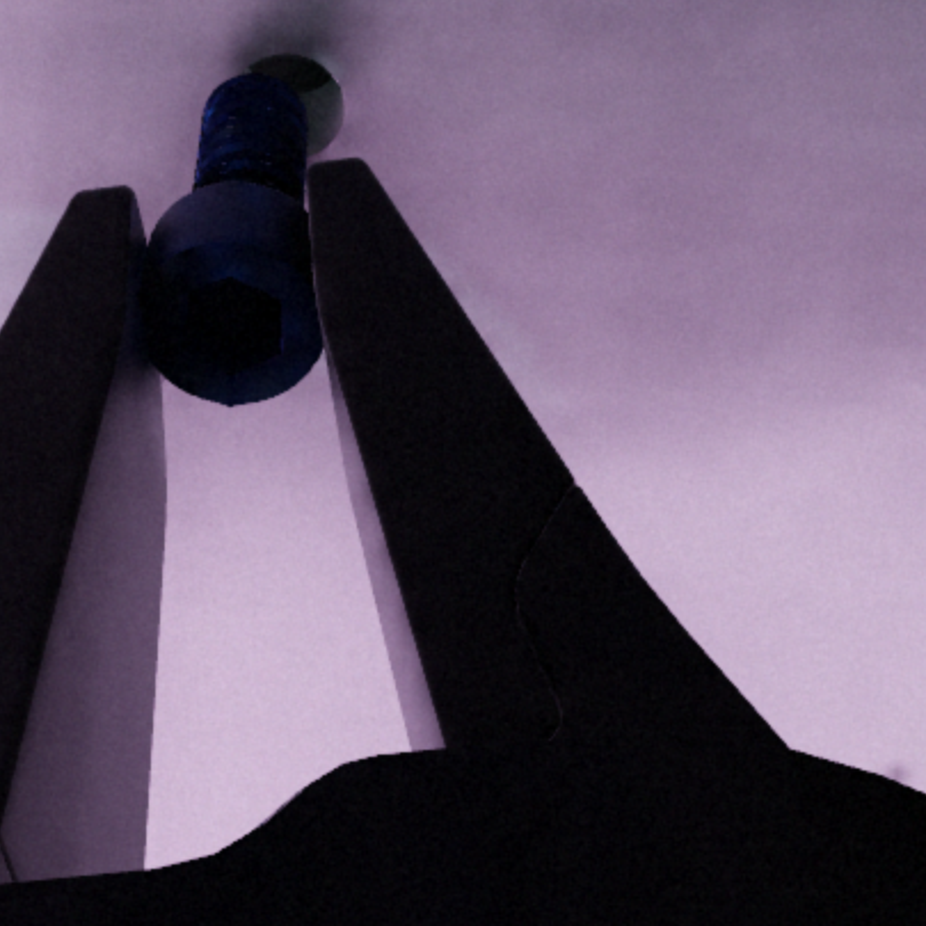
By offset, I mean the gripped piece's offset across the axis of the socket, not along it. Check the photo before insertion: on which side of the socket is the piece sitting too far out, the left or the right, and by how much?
The left, 2 mm
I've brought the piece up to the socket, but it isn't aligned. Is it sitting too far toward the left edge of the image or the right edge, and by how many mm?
The left edge, 2 mm
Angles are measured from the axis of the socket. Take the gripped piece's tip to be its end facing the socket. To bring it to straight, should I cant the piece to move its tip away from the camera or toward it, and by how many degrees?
Tip away from the camera, 5°
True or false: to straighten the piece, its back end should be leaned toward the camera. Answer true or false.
true
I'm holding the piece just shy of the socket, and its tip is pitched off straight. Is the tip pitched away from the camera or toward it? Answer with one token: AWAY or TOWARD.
TOWARD
